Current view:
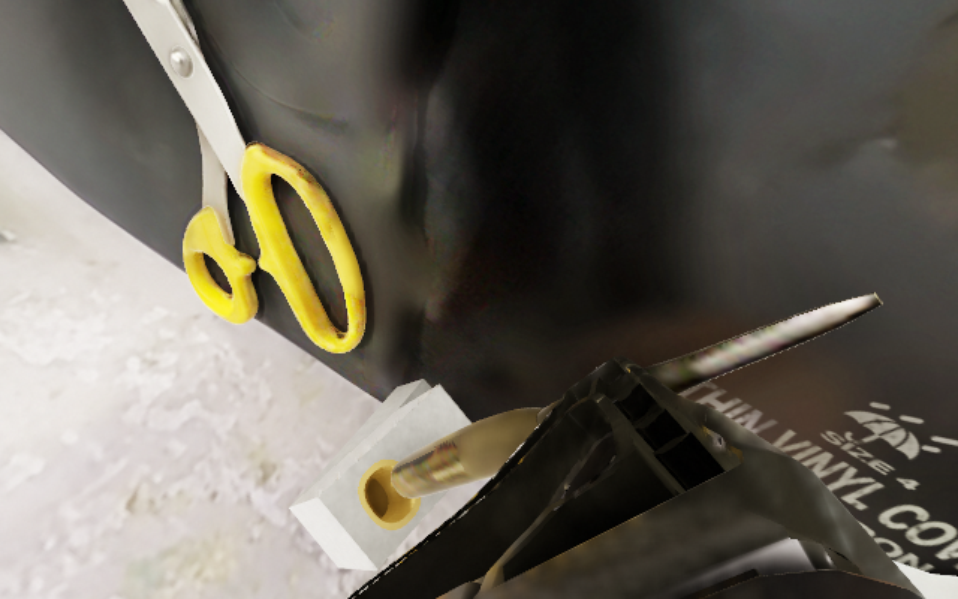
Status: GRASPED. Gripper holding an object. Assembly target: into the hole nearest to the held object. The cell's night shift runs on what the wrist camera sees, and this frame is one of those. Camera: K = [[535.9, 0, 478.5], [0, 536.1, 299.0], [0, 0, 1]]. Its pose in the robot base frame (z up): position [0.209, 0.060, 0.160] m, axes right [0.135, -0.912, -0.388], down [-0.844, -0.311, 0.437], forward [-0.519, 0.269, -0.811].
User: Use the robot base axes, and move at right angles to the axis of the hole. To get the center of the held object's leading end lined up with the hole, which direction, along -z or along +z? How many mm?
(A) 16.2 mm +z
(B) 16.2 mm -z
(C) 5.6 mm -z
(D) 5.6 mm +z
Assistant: D
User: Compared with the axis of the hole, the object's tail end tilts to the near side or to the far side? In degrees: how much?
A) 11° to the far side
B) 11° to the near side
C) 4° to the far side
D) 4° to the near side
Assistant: C
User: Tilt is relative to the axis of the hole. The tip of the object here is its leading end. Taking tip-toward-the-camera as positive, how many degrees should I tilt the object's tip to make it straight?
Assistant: -4 degrees
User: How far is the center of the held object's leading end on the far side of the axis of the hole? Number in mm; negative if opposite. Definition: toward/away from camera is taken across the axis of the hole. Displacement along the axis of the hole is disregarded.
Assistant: 5.1
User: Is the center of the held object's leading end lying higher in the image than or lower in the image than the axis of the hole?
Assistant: higher
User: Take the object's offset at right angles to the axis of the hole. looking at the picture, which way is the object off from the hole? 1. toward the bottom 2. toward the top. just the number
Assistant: 2
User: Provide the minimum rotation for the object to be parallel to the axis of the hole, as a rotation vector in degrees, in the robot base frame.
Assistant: [-3, -4, 1]
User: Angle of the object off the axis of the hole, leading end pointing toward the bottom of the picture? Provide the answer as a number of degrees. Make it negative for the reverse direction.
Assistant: 2
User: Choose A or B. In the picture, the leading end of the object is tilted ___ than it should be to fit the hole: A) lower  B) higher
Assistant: A
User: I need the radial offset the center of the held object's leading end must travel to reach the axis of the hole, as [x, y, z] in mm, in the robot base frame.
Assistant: [-1.3, 1.3, 5.6]
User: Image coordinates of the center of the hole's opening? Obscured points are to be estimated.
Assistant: [390, 493]
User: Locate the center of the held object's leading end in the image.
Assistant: [405, 479]
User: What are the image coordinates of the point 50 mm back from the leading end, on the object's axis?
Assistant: [492, 446]
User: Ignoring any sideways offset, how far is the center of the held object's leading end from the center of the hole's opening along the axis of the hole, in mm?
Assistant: 1.8 mm
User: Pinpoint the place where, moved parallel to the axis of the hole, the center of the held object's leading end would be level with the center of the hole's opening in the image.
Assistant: [403, 479]
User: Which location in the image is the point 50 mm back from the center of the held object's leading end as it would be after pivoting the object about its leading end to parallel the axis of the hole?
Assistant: [481, 456]
